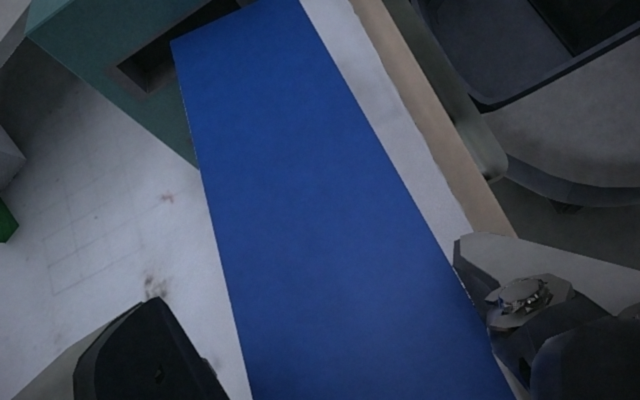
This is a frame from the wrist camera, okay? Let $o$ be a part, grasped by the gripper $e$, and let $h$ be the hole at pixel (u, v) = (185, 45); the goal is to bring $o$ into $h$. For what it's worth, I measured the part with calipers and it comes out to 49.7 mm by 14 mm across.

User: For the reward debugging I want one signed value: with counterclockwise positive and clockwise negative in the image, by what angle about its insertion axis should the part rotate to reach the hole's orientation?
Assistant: 11.2°
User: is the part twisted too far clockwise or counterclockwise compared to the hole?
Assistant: clockwise
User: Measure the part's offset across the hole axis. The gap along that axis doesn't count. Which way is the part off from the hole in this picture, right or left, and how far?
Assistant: Right, 21 mm
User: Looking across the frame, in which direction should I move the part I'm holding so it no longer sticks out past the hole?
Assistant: To the left.
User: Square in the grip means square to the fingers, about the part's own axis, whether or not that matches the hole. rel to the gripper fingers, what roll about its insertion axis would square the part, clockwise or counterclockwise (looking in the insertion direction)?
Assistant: counterclockwise
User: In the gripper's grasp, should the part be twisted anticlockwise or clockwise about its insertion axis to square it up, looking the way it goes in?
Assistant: Anticlockwise
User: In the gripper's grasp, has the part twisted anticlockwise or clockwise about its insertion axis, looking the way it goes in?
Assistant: Clockwise
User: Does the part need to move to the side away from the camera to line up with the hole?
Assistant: Yes
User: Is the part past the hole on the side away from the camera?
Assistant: No
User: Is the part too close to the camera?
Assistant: Yes.
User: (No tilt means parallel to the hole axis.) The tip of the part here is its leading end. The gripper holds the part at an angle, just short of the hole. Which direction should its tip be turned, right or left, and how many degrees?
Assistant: Right, 3.1 degrees
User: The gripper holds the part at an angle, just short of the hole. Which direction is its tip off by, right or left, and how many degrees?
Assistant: Left, 3.1 degrees
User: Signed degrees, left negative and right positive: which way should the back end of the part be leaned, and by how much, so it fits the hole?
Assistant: -3.1°
